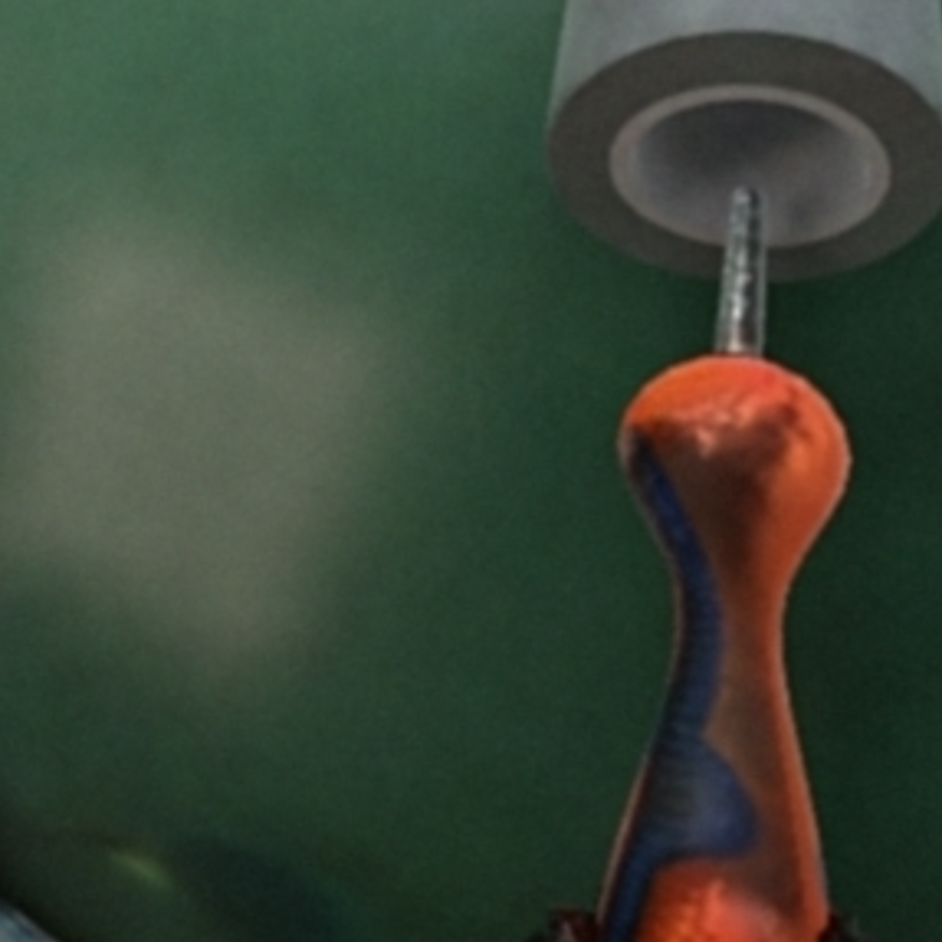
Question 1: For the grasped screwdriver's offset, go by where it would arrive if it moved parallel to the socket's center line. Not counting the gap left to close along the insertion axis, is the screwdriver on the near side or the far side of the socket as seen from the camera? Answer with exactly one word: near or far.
far
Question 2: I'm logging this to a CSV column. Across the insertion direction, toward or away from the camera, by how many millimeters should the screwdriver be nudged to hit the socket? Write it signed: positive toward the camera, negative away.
2.5
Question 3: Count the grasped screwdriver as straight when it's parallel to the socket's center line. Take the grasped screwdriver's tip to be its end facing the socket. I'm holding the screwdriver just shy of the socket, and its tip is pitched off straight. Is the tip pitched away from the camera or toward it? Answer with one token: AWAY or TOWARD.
TOWARD
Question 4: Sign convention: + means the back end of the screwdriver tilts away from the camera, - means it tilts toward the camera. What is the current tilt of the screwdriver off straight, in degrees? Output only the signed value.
+15
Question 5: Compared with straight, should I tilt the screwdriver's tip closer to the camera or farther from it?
Farther from the camera.
